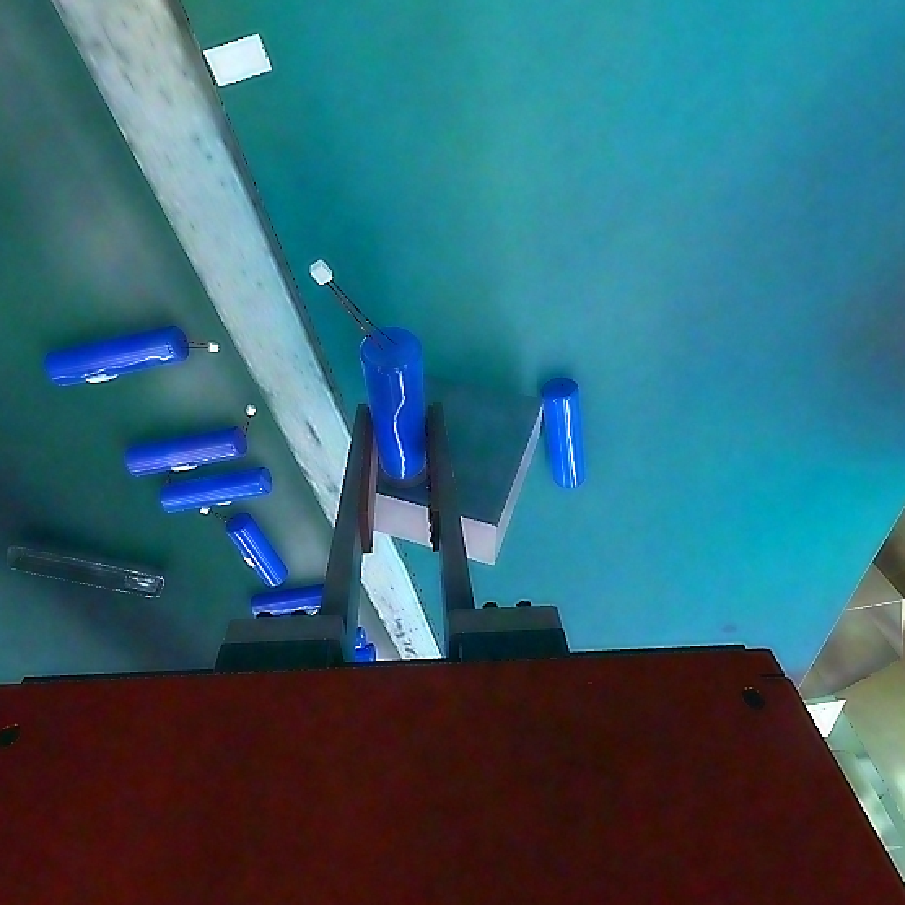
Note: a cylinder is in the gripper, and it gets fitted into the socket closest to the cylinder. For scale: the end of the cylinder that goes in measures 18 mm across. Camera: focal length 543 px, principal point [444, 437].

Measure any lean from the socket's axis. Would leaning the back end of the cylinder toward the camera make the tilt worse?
Yes
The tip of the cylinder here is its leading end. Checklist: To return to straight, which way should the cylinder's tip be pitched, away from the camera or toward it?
The tip should be pitched 16° toward the camera.
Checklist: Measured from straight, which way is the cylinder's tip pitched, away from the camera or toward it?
The tip is pitched 16° away from the camera.
